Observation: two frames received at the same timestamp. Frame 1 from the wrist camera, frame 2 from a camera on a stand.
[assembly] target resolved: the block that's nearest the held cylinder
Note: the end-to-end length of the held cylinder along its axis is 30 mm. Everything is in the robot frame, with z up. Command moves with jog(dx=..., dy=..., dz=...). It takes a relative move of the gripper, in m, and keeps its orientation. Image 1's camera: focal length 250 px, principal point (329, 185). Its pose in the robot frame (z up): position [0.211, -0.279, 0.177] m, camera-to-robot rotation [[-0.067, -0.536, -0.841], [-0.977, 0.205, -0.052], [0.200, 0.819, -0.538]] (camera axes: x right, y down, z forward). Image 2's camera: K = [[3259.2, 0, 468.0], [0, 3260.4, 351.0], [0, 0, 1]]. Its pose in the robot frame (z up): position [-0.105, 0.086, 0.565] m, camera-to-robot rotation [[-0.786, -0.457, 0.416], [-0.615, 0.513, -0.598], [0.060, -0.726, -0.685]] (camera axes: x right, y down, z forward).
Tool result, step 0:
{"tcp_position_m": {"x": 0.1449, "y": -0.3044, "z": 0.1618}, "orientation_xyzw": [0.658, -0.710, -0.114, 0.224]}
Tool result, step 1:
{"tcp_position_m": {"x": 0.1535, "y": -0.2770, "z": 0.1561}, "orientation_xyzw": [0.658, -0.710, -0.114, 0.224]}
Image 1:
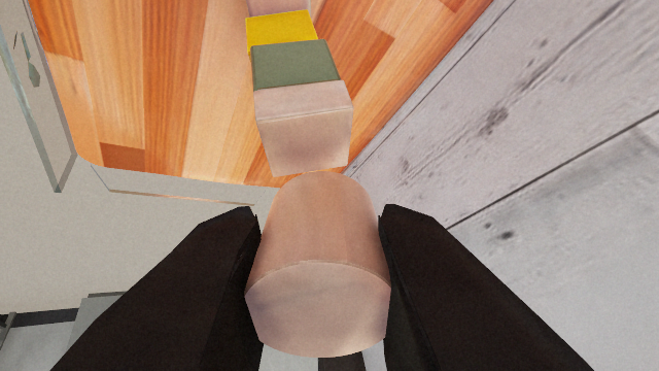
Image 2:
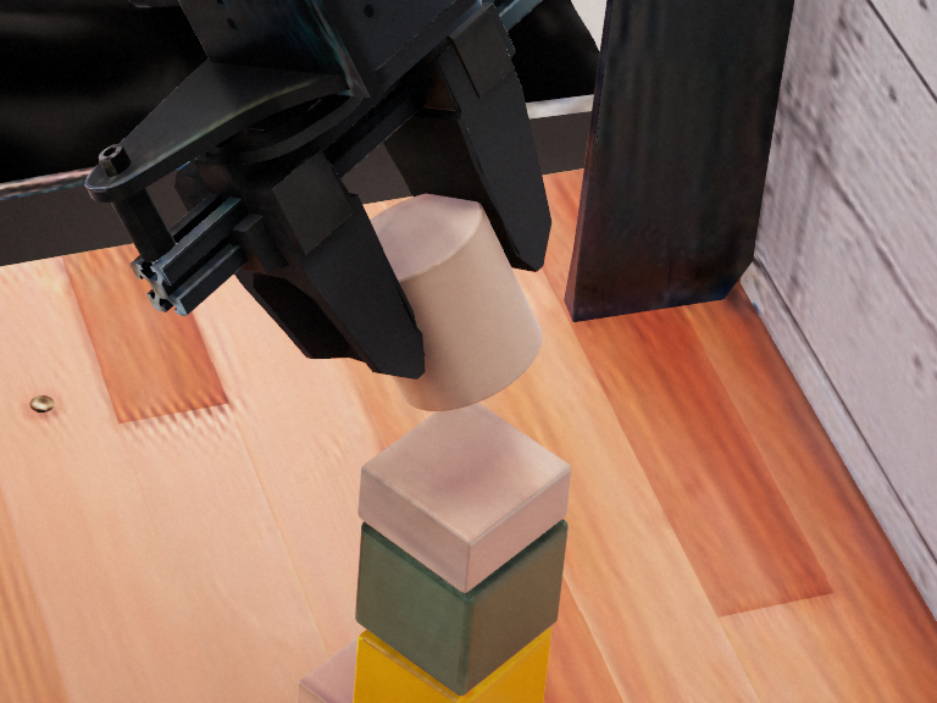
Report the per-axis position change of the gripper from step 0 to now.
{"x": 0.0086, "y": 0.0274, "z": -0.0057}
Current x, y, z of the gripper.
{"x": 0.1535, "y": -0.2770, "z": 0.1561}
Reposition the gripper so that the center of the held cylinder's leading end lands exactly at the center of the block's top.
jog(dx=-0.0006, dy=-0.0002, dz=-0.0266)
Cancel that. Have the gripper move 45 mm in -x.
jog(dx=-0.0450, dy=0.0000, dz=0.0000)
